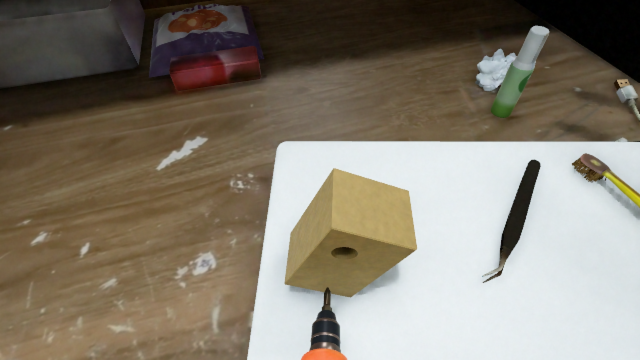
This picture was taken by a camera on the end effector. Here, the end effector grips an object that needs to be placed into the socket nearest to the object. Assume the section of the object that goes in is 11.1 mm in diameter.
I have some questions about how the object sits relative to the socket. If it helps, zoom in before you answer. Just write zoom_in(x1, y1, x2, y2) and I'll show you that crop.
zoom_in(250, 200, 410, 360)
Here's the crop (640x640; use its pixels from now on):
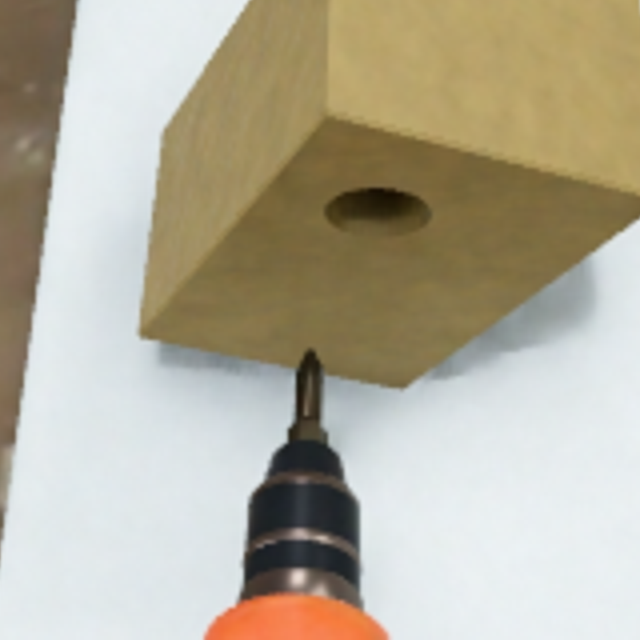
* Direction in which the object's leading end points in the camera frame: [0.05, -0.57, 0.82]
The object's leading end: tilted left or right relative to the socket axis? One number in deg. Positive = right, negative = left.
0
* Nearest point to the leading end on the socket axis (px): (377,328)
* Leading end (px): (310,350)
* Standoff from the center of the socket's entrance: 13.2 mm
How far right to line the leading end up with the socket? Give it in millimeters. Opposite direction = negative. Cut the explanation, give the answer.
7.0
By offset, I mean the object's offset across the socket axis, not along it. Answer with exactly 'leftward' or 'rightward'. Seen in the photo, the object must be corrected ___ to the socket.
rightward
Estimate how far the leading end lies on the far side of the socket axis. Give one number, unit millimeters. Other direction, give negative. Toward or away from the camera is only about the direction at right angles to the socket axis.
6.7
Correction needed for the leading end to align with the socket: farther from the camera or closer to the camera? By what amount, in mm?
6.7 mm closer
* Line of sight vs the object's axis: 53 deg
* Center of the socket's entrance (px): (377,213)
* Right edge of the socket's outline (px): (431,215)
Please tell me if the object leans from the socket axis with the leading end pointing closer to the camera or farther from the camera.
Farther
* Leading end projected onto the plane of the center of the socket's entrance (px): (315,238)
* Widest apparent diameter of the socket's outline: 106 px
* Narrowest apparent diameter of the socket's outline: 49 px
